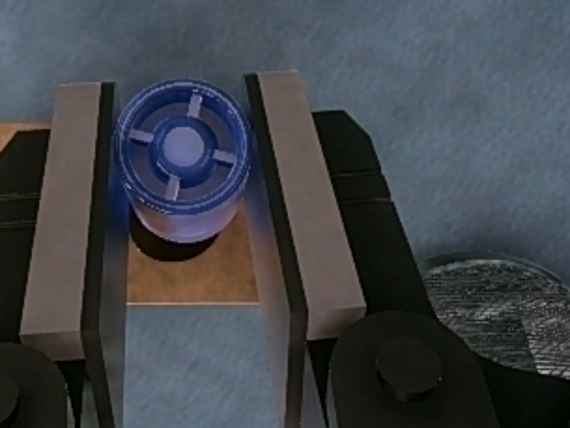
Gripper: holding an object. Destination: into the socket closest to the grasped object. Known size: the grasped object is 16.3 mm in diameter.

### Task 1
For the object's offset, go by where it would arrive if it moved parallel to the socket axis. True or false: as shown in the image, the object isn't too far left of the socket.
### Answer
True
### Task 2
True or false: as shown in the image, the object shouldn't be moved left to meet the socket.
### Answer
False
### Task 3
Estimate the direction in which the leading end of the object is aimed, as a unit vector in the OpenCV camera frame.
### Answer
[-0.04, 0.30, 0.95]
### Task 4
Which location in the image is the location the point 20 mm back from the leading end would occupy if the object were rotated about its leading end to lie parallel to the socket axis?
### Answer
[186, 166]
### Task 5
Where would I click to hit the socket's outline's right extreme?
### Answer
[226, 207]
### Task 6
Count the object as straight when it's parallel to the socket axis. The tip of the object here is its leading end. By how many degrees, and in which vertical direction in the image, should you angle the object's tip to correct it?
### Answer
2° up
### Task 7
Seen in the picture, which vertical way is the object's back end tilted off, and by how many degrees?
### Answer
Up, 2°
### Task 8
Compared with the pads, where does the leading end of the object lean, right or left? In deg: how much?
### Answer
0 degrees
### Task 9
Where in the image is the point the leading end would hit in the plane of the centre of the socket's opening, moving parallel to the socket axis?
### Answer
[186, 197]
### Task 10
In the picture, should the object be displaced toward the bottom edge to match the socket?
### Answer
Yes
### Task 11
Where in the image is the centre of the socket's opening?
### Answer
[173, 207]
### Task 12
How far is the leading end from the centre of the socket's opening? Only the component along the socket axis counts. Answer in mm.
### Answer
Can't tell exactly when looking along the axis: roughly 11 to 26 mm. A side view would help.
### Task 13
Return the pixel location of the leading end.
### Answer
[186, 185]
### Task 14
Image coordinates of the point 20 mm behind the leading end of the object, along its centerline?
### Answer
[184, 160]
